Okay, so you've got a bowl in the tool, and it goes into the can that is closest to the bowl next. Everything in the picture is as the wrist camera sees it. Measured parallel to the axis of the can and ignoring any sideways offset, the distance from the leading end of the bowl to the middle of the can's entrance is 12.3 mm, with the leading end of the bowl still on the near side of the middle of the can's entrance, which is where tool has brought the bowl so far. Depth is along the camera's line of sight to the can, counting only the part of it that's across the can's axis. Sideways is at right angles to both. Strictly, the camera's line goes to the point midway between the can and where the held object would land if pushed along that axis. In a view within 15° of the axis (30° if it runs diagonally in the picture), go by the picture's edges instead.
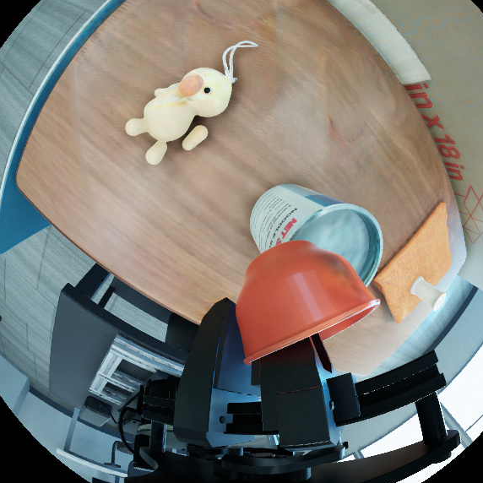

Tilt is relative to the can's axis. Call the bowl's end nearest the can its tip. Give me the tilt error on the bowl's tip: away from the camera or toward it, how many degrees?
Toward the camera, 28°
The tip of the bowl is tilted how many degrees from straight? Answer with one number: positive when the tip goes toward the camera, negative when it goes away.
+28°
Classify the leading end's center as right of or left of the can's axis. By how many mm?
16.7 mm left
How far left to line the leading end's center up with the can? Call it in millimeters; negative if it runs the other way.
-16.7
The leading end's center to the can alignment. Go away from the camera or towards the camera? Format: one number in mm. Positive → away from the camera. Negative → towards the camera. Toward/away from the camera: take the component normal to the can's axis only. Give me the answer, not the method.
33.6
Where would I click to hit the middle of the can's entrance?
[336, 266]
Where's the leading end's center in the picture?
[280, 261]
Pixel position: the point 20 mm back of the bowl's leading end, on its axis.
[301, 308]
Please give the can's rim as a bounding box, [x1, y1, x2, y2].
[282, 209, 380, 312]
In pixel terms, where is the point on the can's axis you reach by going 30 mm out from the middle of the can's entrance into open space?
[372, 299]
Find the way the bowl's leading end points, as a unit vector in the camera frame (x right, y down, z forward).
[-0.31, -0.71, 0.64]
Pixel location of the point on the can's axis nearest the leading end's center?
[349, 278]
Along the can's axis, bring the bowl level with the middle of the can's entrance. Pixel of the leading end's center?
[271, 248]
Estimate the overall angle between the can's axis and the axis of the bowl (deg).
30
